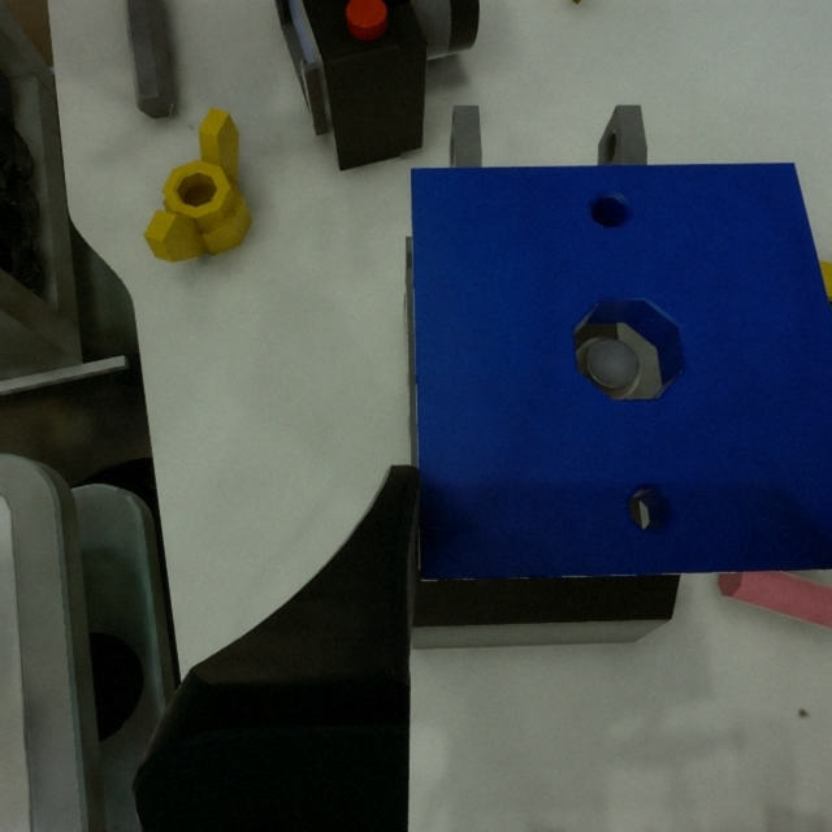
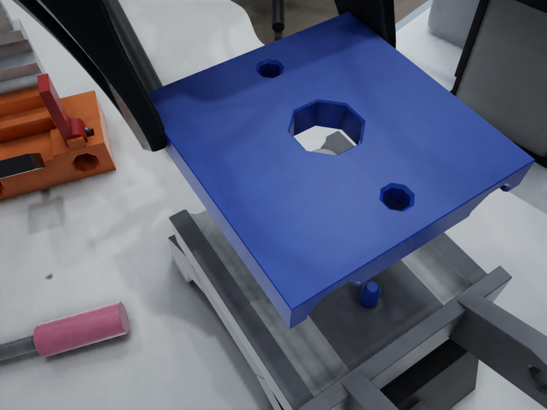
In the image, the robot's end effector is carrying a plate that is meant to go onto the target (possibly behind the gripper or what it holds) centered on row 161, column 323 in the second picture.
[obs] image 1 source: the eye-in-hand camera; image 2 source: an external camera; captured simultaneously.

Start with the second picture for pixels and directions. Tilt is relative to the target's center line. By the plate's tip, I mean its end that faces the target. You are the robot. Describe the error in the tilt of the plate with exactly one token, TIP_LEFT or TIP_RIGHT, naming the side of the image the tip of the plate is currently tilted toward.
TIP_LEFT

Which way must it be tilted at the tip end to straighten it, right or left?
right

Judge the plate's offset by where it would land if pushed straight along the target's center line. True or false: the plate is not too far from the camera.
False
